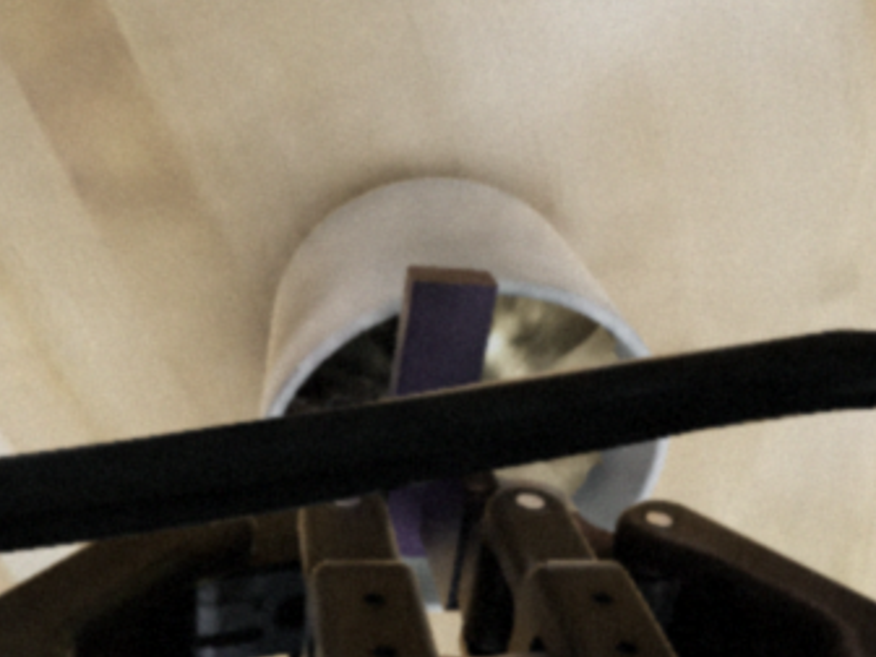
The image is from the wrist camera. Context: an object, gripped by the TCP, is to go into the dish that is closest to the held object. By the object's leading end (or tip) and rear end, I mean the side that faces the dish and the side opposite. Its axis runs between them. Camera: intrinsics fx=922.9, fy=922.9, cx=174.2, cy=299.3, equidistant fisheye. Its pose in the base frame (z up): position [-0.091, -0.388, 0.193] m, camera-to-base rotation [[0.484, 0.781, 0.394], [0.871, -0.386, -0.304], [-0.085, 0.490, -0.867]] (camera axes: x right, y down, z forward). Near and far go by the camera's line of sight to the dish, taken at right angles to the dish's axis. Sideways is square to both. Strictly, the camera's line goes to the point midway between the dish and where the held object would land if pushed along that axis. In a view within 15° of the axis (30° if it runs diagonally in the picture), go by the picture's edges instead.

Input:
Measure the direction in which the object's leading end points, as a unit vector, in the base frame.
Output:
[0.12, -0.06, -0.99]
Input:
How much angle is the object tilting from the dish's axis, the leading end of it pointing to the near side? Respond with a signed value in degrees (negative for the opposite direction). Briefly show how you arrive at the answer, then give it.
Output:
Leading end at [424, 410]
10 mm back along its center line: [433, 439]
If it were straight, that would be at [432, 446]
The difference has a component of 6.0 px to the near side
At about 4.6 px/mm, that's 6.0 / 4.6 = 1.3 mm
Its rear end leans asin(1.3 / 10) = 7° that way, so its leading end points to the far side
So: -7
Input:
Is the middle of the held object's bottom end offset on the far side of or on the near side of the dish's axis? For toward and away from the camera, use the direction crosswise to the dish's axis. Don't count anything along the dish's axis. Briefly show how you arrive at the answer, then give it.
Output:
Leading end at [424, 410], dish at [469, 471]
Gap along the axis ≈ 5.3 mm
Pushed straight in, it lands at [420, 393]
Its miss has a component of 88.1 px to the near side
Scale that way ≈ 4.13 px/mm
Offset = 88.1 / 4.13 = 21.3 mm
So: near side
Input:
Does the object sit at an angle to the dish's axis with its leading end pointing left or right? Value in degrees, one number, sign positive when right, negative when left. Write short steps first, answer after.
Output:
Leading end at [424, 410]
10 mm back along its center line: [433, 439]
If it were straight, that would be at [432, 446]
The difference has a component of 2.4 px right
At about 5.95 px/mm, that's 2.4 / 5.95 = 0.4 mm
Its rear end leans asin(0.4 / 10) = 2° that way, so its leading end points left
So: -2
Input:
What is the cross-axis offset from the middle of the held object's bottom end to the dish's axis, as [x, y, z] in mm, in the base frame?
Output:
[21.9, 2.3, 0.0]
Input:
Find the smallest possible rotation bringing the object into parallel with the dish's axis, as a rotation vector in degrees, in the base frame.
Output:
[3, 7, 0]
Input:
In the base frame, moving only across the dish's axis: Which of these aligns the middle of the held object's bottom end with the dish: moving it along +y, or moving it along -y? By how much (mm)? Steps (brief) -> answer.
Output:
Move right ≈ 5.4 mm, along [0.14, 0.99, 0.00]
Move to the far side ≈ 21.3 mm, along [0.99, -0.14, 0.00]
y: 5.4 × 0.99 + 21.3 × -0.14 = 2.4 mm
So: +y, 2.4 mm
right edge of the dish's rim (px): [659, 417]
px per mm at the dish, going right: 5.1
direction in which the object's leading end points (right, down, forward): [0.09, -0.37, 0.93]
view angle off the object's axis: 30°
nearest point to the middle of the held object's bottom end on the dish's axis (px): [474, 489]
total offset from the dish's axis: 22.0 mm
